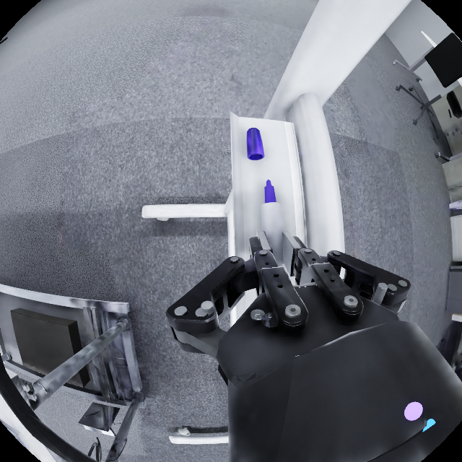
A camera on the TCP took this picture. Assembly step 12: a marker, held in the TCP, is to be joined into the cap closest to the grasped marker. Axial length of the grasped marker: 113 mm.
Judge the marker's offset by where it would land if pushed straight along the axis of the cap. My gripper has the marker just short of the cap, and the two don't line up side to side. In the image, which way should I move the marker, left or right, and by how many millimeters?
Left, 8.4 mm
